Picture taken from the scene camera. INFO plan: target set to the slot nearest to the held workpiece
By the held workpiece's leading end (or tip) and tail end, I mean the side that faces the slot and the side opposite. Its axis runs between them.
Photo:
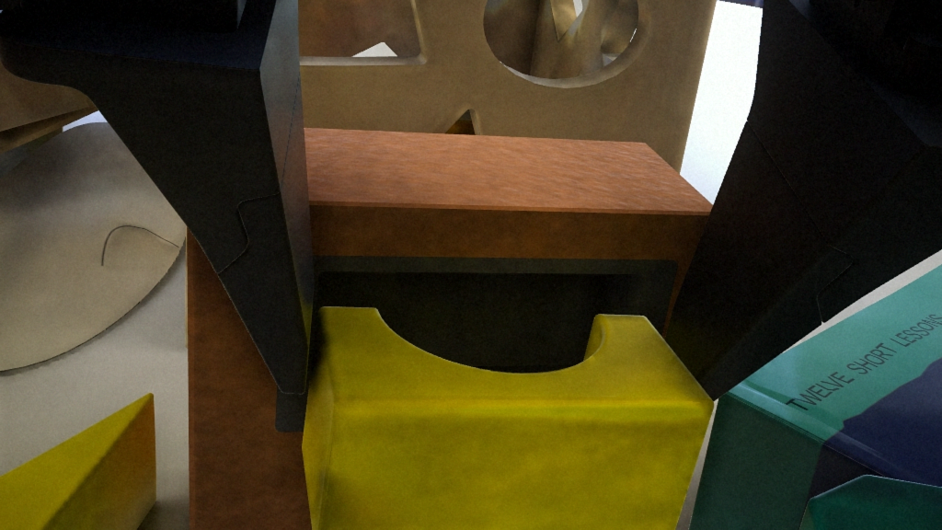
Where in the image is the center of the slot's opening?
(478, 345)

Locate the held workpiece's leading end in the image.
(475, 379)

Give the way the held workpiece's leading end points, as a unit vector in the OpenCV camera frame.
[-0.23, -0.43, 0.88]

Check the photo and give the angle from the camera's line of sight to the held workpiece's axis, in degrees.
34.9°

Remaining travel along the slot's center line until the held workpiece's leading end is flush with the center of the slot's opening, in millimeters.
10.0 mm

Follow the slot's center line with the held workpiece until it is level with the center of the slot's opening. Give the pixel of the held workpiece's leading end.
(464, 351)

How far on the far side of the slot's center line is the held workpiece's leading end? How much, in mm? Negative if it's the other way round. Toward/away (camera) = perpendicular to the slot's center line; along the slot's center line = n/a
0.1

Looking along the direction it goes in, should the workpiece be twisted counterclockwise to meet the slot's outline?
Yes.

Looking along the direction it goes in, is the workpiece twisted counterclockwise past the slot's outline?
No.

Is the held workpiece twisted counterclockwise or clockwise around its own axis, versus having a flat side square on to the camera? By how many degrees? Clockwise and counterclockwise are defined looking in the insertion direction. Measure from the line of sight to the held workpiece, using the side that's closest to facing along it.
Clockwise, 29.2°
